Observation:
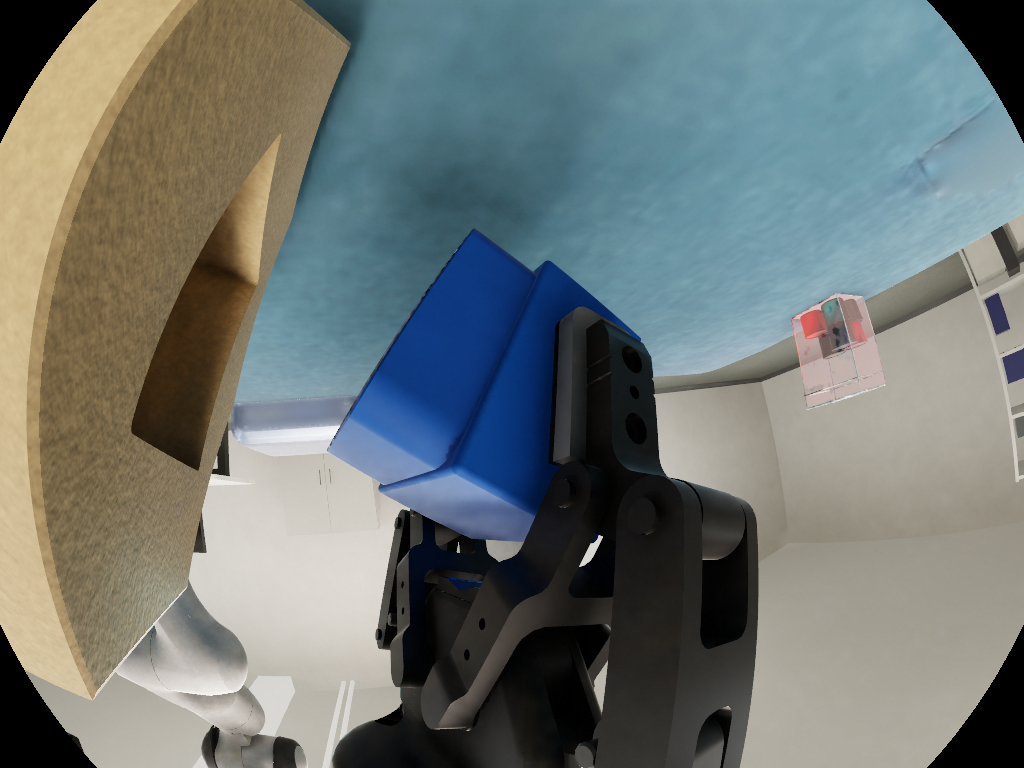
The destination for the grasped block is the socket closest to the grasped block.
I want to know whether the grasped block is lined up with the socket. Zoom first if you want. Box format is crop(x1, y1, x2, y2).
crop(0, 0, 620, 620)
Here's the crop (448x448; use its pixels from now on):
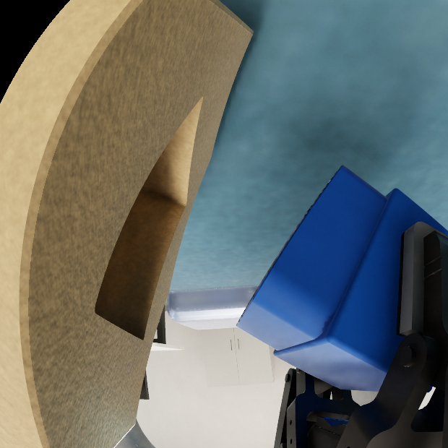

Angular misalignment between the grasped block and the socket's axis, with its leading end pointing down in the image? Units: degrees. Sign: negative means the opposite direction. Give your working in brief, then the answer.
Leading end at (282, 249)
50 mm back along its center line: (385, 315)
If it were straight, that would be at (387, 284)
The difference has a component of 30.6 px down in the image
At about 2.3 px/mm, that's 30.6 / 2.3 = 13.3 mm
Its back end leans asin(13.3 / 50) = 15° that way, so its leading end points up in the image
So: -15

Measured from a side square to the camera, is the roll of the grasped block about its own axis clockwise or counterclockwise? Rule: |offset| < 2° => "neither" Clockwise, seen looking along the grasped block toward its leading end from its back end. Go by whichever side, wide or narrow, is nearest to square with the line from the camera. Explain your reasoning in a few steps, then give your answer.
Across its leading end, its midline runs from (241, 316) to (316, 198)
Square to the camera, that would run from (241, 315) to (325, 185)
So it's rolled about 28° clockwise
So: clockwise

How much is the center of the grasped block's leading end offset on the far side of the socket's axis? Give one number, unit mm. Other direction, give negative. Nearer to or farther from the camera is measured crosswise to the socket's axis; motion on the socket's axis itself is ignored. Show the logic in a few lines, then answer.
Leading end at (282, 249), socket at (156, 234)
Gap along the axis ≈ 45.5 mm
Pushed straight in, it lands at (167, 211)
Its miss has a component of 3.9 px farther from the camera
Scale that way ≈ 0.6 px/mm
Offset = 3.9 / 0.6 = 6.5 mm
So: 6.5

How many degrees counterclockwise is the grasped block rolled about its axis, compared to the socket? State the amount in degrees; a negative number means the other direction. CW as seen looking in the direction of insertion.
0

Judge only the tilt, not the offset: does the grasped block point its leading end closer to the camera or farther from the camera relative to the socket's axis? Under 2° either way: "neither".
farther

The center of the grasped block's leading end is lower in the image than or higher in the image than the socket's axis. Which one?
higher
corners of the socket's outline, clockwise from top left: (204, 94), (186, 204), (143, 340), (93, 312)
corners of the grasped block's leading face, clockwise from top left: (348, 156), (233, 328), (255, 293), (294, 229)
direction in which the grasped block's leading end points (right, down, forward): [-0.78, -0.53, -0.32]
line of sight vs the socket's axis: 77°
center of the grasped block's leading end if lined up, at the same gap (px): (278, 272)
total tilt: 19°
